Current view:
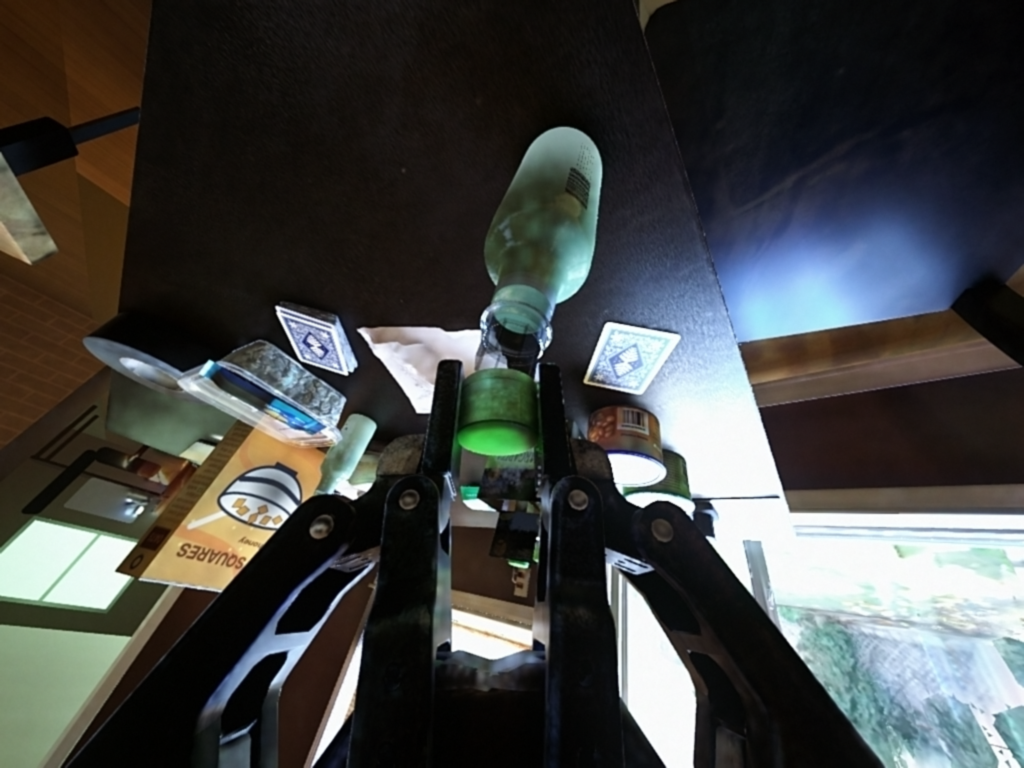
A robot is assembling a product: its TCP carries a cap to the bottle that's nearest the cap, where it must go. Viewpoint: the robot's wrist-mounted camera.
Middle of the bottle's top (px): [503, 370]
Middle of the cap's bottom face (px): [499, 390]
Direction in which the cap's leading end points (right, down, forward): [0.01, -0.83, 0.56]
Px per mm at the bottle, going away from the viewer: 1.9
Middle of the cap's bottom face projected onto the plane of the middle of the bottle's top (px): [501, 383]
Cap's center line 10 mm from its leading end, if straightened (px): [492, 416]

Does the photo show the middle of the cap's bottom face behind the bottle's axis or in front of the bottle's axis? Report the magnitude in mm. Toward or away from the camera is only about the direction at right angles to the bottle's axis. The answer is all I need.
7.1 mm behind

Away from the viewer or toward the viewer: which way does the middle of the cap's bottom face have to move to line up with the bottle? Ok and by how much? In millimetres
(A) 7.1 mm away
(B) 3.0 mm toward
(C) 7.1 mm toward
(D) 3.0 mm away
C

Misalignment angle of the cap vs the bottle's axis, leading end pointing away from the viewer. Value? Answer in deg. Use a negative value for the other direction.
0

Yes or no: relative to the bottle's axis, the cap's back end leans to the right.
Yes

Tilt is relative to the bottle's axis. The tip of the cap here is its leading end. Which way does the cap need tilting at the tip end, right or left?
Right
